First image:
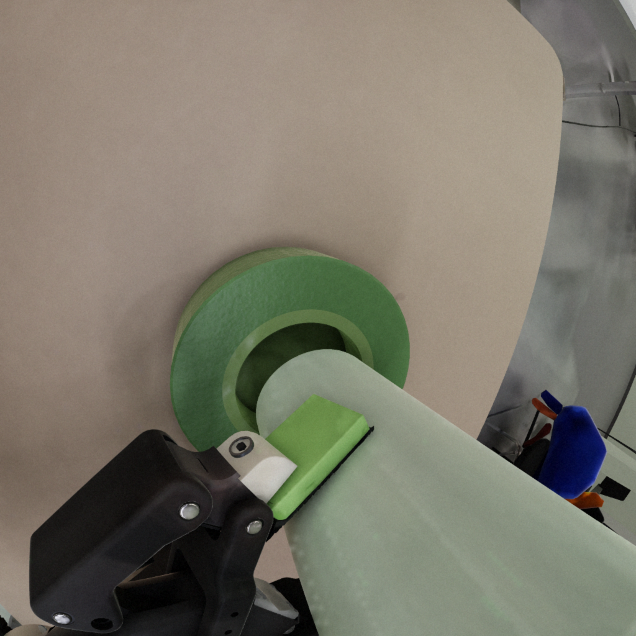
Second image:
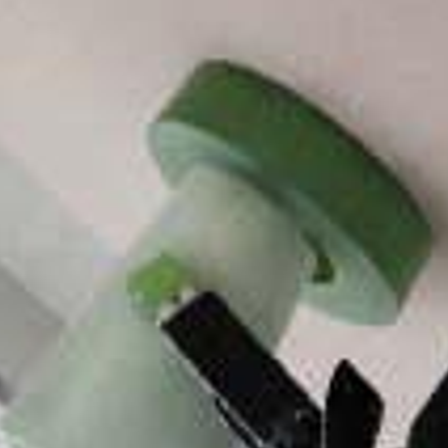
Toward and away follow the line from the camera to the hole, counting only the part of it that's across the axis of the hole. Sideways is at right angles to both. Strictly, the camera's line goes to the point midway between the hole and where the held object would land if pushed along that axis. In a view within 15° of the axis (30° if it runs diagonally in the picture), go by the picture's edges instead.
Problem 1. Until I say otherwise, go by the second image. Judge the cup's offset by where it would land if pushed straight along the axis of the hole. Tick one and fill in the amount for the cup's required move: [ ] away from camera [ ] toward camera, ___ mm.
Away from camera, 10.4 mm
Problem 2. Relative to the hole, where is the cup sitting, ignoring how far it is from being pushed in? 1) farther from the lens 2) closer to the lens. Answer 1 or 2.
2
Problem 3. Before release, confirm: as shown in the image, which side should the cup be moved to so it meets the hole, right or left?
Right
